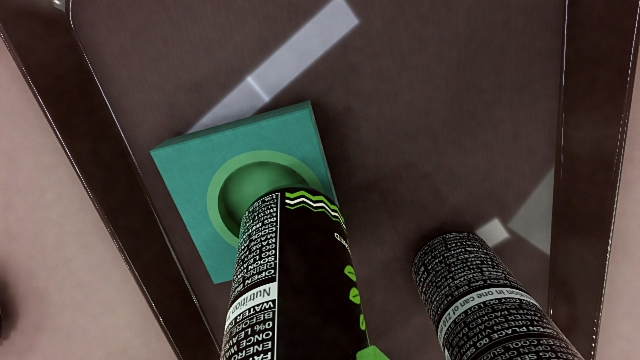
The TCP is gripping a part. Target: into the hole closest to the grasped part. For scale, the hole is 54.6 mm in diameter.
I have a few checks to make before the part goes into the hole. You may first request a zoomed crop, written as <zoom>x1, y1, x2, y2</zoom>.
<zoom>150, 40, 470, 360</zoom>
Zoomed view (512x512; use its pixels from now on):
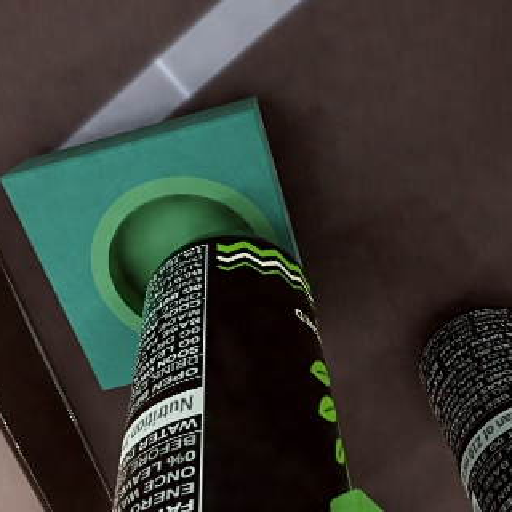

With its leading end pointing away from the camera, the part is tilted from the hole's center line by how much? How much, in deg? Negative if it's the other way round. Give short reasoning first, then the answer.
If it were straight, the part would be seen about 29° from end-on
It's seen about 42° from end-on
Its back end leans 42 - 29 = 13° farther from the camera, so its leading end points closer to the camera
Answer: -13
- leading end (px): [228, 280]
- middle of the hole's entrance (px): [187, 267]
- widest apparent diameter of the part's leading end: 130 px
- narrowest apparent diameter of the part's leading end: 97 px
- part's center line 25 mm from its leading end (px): [230, 336]
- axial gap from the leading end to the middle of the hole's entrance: 8.2 mm
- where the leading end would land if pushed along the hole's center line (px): [230, 268]
